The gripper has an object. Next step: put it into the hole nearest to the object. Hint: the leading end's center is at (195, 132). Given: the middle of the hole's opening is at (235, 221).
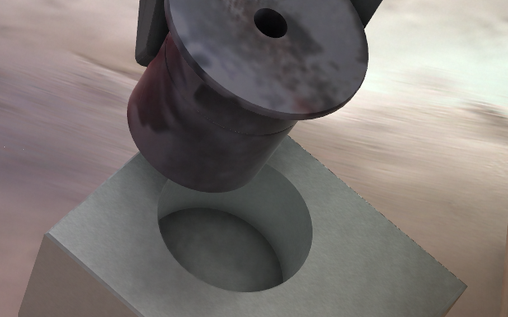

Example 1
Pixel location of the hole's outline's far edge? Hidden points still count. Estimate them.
(262, 161)

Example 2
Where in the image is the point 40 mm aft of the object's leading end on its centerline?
(264, 32)

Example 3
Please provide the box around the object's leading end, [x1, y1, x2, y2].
[125, 70, 263, 196]

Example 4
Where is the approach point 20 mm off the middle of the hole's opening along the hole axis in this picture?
(257, 177)

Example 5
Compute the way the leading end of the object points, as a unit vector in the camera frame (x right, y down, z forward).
[-0.41, 0.52, 0.75]

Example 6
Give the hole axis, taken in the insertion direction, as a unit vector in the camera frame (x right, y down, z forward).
[-0.27, 0.51, 0.82]

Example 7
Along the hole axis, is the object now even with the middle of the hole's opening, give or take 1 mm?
No

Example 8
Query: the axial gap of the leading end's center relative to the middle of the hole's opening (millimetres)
9.3 mm

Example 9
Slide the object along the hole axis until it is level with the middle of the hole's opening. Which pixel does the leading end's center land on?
(186, 153)

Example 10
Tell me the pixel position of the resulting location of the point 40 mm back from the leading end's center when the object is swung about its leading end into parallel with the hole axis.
(237, 33)

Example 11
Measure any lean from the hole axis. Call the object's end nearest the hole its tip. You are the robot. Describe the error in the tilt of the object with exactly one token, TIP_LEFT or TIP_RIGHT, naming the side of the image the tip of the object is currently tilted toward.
TIP_LEFT

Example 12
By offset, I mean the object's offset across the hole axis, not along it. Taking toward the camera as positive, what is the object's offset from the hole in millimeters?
-11.8 mm

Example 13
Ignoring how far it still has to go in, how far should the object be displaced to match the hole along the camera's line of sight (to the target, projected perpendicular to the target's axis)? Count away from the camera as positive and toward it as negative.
-11.8 mm

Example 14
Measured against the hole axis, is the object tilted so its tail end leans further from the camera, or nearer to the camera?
Further

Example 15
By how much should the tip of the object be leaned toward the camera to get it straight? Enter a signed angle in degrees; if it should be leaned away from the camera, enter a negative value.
-5°

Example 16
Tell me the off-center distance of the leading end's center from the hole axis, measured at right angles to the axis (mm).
21.1 mm
